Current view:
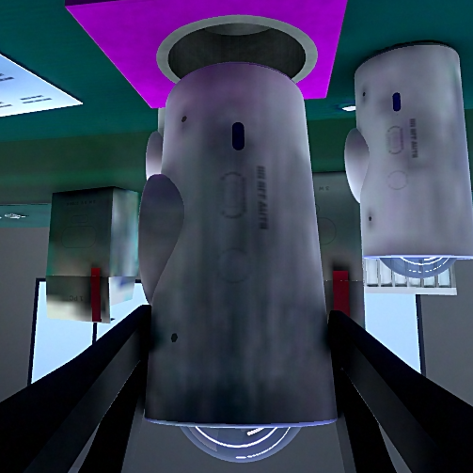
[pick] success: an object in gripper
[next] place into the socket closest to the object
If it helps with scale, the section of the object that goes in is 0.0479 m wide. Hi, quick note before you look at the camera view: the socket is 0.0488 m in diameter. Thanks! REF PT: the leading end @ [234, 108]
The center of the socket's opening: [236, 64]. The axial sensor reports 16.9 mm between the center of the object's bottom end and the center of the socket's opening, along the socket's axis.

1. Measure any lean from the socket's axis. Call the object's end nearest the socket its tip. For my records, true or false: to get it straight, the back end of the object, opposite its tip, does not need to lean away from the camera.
False
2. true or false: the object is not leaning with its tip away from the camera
false
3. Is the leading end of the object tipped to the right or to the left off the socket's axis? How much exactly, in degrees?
1° left
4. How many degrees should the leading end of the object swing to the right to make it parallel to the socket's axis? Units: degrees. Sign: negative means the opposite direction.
1
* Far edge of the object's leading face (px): [234, 145]
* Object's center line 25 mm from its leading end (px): [235, 171]
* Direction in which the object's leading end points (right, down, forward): [0.00, -0.91, 0.41]
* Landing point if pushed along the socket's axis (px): [234, 63]
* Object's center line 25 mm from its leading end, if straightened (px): [234, 178]
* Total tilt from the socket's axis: 15°
